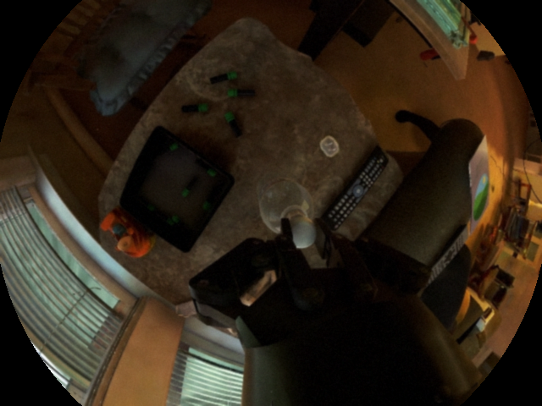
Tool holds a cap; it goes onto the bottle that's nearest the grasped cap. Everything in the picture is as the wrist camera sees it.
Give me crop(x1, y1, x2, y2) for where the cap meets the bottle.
crop(280, 170, 380, 270)
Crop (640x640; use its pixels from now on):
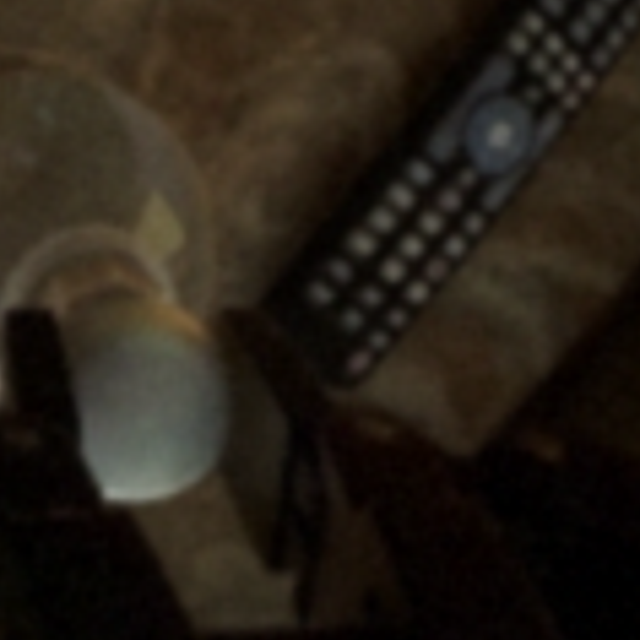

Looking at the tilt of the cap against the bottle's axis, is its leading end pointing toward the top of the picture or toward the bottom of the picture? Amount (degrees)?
2° down

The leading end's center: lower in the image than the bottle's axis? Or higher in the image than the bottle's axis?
lower

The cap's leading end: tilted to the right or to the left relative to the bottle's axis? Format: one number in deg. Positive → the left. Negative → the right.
-6
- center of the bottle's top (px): (110, 342)
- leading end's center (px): (130, 388)
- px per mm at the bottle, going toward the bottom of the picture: 6.3
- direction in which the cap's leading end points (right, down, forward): [-0.01, -0.22, 0.98]
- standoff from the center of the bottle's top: 9 mm
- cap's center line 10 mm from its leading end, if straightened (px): (149, 417)
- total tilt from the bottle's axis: 6°
